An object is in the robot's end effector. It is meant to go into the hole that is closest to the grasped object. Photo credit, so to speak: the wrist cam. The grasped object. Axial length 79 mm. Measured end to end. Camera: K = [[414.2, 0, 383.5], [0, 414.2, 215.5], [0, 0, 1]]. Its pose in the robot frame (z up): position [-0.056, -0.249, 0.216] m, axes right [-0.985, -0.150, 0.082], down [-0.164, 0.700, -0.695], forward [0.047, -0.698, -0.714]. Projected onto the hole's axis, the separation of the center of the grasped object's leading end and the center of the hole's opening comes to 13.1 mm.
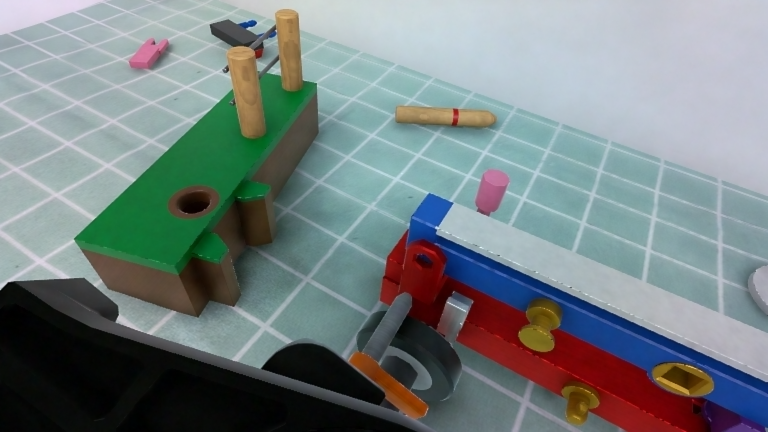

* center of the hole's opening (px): [423, 262]
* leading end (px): [407, 295]
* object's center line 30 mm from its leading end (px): [375, 348]
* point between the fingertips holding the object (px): [331, 417]
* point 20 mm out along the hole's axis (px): [403, 294]
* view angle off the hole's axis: 52°
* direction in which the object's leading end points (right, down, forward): [0.47, -0.59, 0.66]
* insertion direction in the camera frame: [0.48, -0.60, 0.64]
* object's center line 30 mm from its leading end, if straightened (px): [374, 348]
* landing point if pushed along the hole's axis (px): [419, 275]
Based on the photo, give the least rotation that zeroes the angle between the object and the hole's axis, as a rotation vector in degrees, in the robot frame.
[-1, 0, -1]
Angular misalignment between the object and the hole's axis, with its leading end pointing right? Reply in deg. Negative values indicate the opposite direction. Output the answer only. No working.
-1
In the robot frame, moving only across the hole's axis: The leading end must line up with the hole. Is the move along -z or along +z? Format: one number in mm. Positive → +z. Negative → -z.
10.1
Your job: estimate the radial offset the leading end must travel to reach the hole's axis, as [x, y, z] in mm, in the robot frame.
[0.0, 0.0, 10.1]
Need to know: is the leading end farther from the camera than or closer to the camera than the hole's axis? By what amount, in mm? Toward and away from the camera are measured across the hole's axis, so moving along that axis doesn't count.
farther, 10.0 mm
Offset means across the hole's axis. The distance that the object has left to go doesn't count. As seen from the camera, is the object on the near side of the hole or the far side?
far
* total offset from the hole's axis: 10.1 mm
